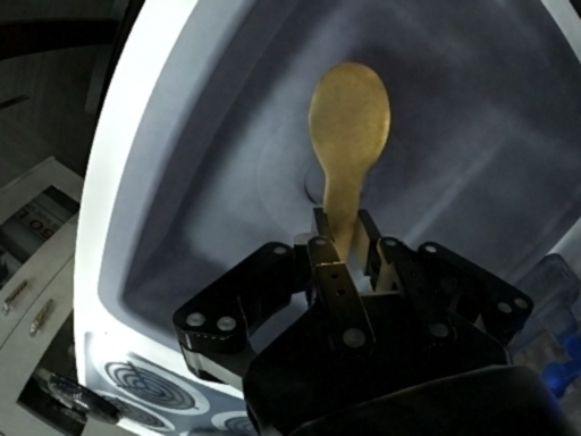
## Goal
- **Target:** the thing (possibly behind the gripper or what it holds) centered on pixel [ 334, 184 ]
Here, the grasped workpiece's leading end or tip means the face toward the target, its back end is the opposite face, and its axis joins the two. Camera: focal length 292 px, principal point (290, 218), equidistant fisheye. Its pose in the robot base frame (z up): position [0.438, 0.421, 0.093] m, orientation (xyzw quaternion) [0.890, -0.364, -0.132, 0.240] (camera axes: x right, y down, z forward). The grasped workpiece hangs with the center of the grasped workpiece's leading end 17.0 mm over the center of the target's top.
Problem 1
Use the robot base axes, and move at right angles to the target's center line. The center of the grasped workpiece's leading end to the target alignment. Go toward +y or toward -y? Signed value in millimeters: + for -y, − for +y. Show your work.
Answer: Move to the right ≈ 0.3 mm, along [0.84, -0.54, 0.00]
Move away from the viewer ≈ -7.0 mm, along [-0.54, -0.84, 0.00]
y: 0.3 × -0.54 + -7.0 × -0.84 = 5.7 mm
So: -5.7

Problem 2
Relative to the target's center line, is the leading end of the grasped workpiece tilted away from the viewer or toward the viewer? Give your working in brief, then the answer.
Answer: Leading end at (337, 208)
10 mm back along its center line: (339, 216)
If it were straight, that would be at (339, 217)
The difference has a component of 0.5 px toward the viewer
At about 1.57 px/mm, that's 0.5 / 1.57 = 0.3 mm
Its back end leans asin(0.3 / 10) = 2° that way, so its leading end points away from the viewer
So: Away

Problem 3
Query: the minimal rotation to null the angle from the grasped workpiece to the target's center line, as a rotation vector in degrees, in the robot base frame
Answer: [1, -2, 0]

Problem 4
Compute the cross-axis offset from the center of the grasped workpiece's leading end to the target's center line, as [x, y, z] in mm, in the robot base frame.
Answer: [4.1, 5.7, 0.0]

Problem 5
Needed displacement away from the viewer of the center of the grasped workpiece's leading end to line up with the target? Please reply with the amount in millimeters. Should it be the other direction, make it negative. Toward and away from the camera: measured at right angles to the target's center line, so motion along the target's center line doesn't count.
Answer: -7.0

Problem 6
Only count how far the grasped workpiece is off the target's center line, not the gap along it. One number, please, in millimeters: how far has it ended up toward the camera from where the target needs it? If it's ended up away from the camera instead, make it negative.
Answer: -7.0 mm

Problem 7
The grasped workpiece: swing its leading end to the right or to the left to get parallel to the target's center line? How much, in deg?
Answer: Right, 1°

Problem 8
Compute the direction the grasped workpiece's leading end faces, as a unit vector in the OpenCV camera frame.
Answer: [0.05, -0.49, 0.87]

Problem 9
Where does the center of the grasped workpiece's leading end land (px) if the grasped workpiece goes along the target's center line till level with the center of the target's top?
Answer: (335, 194)
